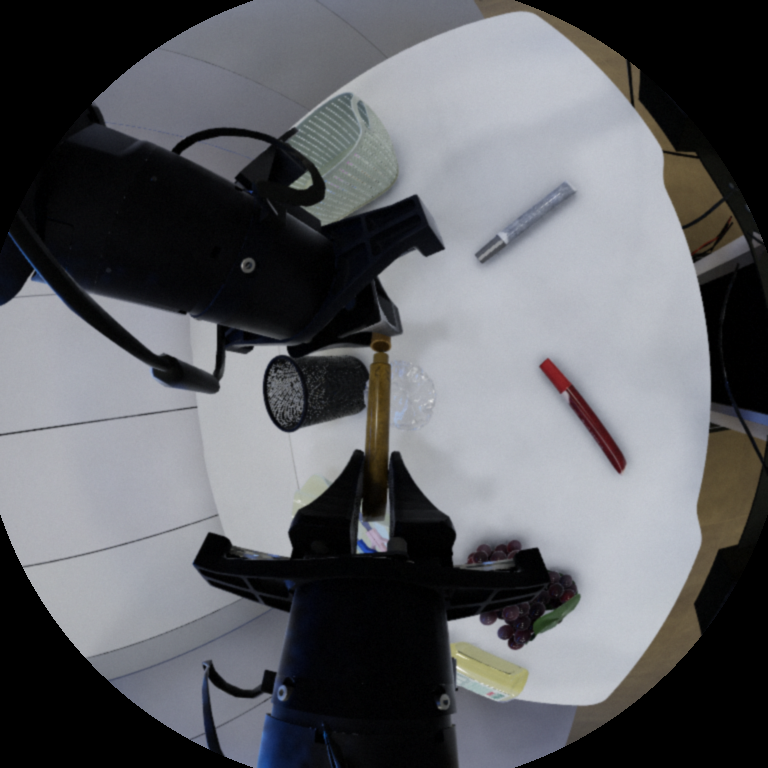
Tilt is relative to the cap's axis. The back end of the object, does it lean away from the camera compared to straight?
Yes
